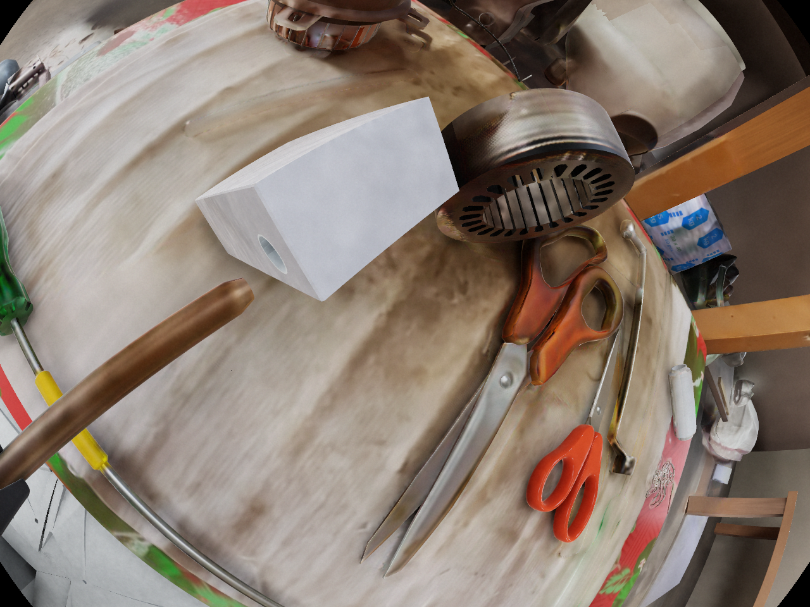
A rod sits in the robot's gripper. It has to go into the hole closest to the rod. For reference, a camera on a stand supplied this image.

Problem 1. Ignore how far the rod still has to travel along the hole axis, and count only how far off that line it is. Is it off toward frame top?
No

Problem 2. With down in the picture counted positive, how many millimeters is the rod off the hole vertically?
2.8 mm

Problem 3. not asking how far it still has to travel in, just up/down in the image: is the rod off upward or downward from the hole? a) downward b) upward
a

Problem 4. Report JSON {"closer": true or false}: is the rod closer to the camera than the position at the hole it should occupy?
{"closer": false}

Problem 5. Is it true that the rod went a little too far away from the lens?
Yes

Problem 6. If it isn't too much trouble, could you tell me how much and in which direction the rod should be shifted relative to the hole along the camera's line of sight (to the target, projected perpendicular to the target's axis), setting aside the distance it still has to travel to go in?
3.2 mm toward the camera

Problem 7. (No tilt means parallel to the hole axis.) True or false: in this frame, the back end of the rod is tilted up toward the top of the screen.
True

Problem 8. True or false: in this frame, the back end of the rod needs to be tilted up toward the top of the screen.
False

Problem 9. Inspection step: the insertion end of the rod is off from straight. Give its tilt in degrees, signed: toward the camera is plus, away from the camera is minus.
-8°
